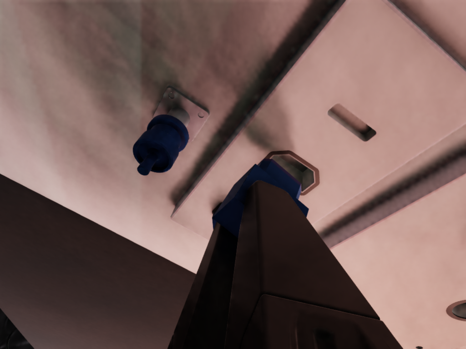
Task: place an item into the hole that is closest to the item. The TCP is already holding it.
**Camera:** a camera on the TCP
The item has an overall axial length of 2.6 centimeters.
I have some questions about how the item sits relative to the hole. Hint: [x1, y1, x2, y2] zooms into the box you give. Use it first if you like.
[210, 100, 330, 220]
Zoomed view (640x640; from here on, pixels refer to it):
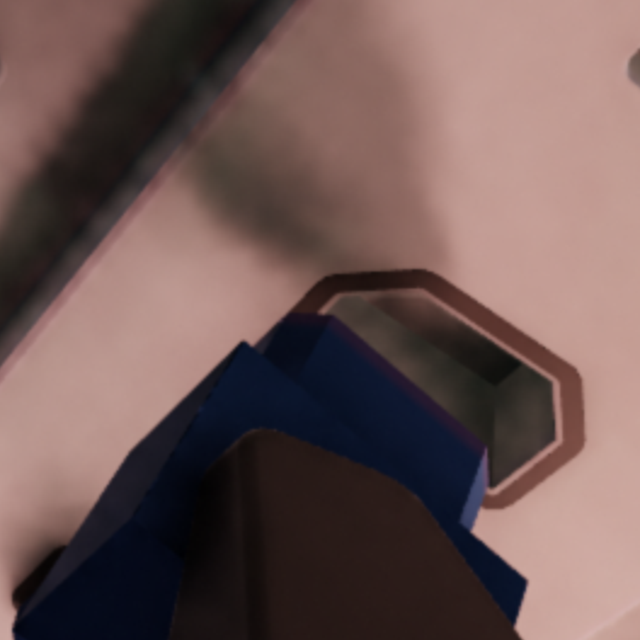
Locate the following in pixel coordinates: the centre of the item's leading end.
(369, 414)
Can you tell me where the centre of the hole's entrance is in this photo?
(436, 383)
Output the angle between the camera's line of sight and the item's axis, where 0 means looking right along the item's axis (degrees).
39°
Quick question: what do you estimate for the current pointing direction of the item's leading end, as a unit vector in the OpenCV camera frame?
[0.39, -0.55, 0.74]
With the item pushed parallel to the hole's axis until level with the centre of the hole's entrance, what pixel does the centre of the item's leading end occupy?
(380, 326)
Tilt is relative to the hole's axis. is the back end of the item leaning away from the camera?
no
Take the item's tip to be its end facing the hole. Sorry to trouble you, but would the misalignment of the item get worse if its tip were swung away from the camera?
Yes
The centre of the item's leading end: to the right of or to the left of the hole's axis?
left
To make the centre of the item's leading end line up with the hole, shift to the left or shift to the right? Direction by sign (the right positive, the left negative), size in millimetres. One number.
4
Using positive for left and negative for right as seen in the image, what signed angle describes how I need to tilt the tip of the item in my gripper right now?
11°
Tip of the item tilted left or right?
Right
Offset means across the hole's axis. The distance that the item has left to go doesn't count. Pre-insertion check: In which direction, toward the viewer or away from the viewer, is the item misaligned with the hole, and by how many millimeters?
Toward the viewer, 4 mm
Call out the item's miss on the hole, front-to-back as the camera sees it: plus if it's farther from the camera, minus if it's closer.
-4 mm
